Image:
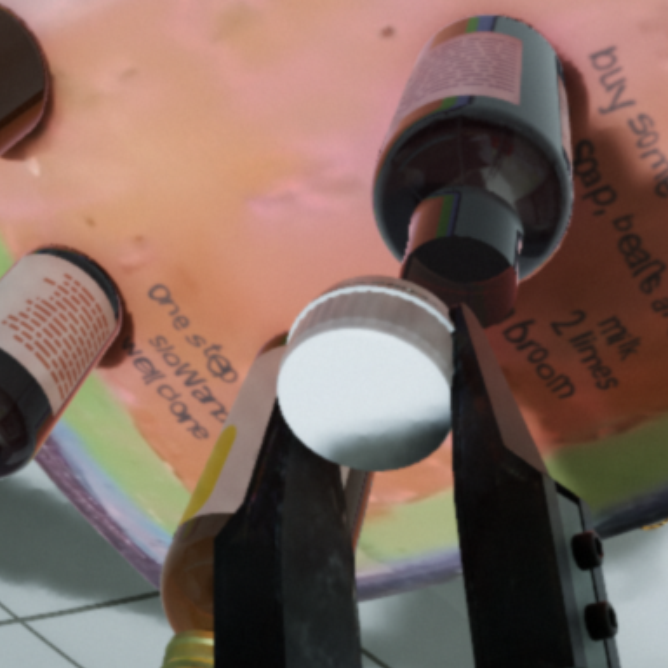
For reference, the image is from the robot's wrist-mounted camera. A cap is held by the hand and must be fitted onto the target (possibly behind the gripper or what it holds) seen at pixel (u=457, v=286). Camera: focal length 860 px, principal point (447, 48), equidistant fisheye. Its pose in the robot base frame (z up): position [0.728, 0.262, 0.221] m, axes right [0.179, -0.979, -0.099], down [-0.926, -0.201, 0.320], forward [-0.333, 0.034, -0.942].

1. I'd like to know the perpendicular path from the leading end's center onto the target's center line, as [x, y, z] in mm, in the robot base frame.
[5.8, -10.2, 0.0]

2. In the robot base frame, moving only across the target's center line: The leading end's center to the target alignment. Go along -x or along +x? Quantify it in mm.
+x, 5.8 mm

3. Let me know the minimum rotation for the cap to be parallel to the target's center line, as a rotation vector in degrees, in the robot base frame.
[1, -6, 0]

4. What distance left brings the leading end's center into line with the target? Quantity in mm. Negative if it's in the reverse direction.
-10.2

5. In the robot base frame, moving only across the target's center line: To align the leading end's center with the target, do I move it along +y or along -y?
-y

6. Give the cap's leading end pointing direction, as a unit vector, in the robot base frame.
[-0.11, -0.02, -0.99]

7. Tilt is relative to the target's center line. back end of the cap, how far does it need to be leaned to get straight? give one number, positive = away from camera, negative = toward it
+6°

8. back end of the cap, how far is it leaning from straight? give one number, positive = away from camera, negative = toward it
-6°

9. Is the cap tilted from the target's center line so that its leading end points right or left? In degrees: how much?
Right, 1°

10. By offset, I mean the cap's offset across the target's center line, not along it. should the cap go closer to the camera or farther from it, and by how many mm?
closer to the camera, 5.8 mm
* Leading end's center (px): (382, 347)
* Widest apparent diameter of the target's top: 119 px
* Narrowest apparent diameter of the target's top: 96 px
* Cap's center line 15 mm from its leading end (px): (365, 399)
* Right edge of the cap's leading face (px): (465, 365)
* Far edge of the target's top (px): (447, 331)
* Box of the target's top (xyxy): [399, 235, 517, 333]
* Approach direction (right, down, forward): [0.10, -0.32, 0.94]
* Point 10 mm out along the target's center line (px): (452, 320)
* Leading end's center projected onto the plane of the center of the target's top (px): (394, 300)
